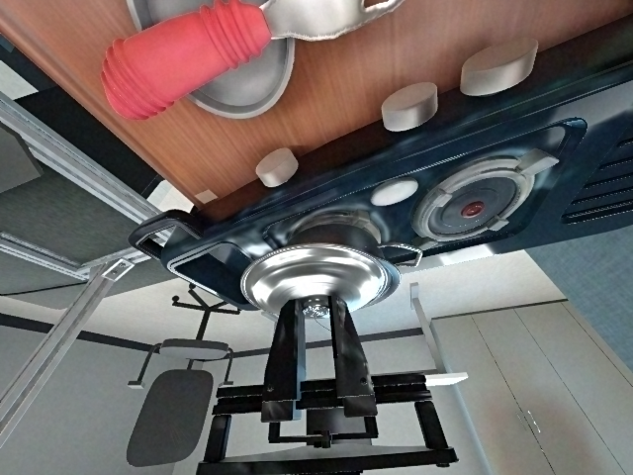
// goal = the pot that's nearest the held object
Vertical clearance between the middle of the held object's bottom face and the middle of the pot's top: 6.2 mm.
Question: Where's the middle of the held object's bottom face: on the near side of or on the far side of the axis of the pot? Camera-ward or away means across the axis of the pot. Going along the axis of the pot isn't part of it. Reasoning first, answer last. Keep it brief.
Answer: Leading end at (314, 287), pot at (333, 290)
Gap along the axis ≈ 6.2 mm
Pushed straight on, it lands at (314, 278)
Its miss has a component of 12.6 px to the near side
Scale that way ≈ 0.63 px/mm
Offset = 12.6 / 0.63 = 20.0 mm
Answer: Near side

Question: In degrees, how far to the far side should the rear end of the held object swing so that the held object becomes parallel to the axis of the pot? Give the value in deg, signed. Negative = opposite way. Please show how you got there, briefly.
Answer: If it were straight, the held object would be seen about 64° from end-on
It's seen about 61° from end-on
Its rear end leans 64 - 61 = 3° to the near side, so its leading end points to the far side
Answer: 3

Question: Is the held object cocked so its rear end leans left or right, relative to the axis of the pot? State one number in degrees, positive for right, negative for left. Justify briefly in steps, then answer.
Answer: Leading end at (314, 287)
10 mm back along its center line: (315, 301)
If it were straight, that would be at (315, 301)
The difference has a component of 0.3 px right
At about 1.56 px/mm, that's 0.3 / 1.56 = 0.2 mm
Its rear end leans asin(0.2 / 10) = 1° that way, so its leading end points left
Answer: 1
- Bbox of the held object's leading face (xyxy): [241, 240, 385, 314]
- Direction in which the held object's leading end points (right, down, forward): [-0.05, -0.73, 0.68]
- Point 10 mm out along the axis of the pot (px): (335, 303)
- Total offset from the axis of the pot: 24.1 mm
